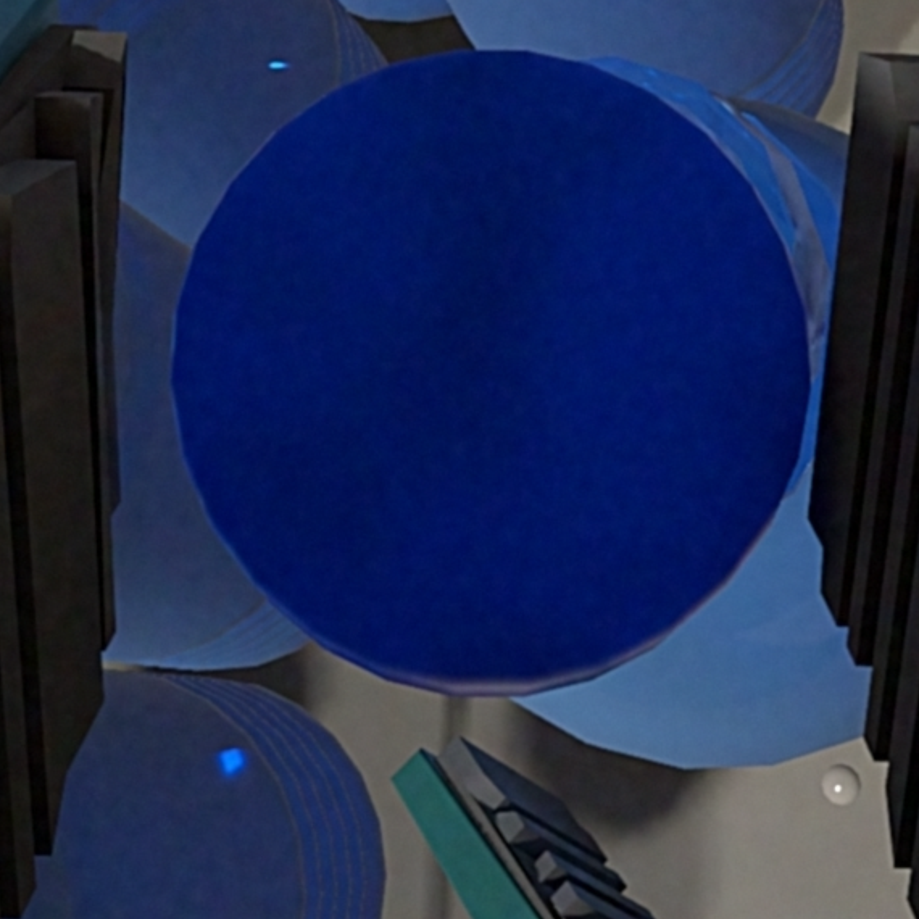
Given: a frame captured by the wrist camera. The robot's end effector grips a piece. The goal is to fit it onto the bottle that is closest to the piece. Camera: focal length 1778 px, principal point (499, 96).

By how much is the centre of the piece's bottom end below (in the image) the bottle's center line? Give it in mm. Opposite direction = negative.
10.0
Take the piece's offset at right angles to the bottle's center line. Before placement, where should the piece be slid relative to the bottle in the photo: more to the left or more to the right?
It should be slid more to the right.
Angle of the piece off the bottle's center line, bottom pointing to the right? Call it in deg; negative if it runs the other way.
-13
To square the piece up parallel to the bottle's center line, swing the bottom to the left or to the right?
right
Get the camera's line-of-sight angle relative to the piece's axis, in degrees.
9
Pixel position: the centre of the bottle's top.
(582, 251)
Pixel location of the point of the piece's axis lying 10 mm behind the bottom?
(490, 356)
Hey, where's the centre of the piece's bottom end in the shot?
(488, 393)
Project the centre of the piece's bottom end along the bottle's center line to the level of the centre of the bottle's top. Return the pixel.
(531, 427)
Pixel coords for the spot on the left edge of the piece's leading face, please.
(198, 393)
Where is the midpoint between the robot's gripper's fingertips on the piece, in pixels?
(486, 274)
